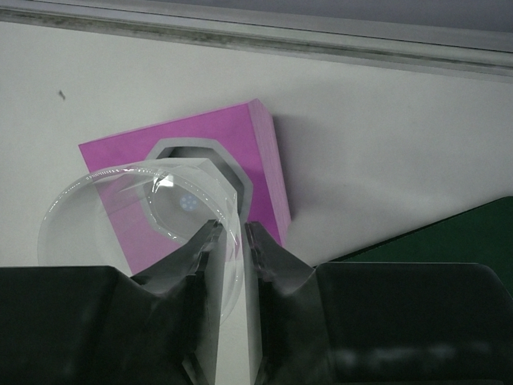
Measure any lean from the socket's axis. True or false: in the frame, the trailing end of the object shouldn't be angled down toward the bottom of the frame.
False
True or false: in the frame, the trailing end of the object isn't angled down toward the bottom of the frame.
True
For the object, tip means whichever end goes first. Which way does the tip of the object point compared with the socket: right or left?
Left
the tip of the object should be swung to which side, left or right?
right
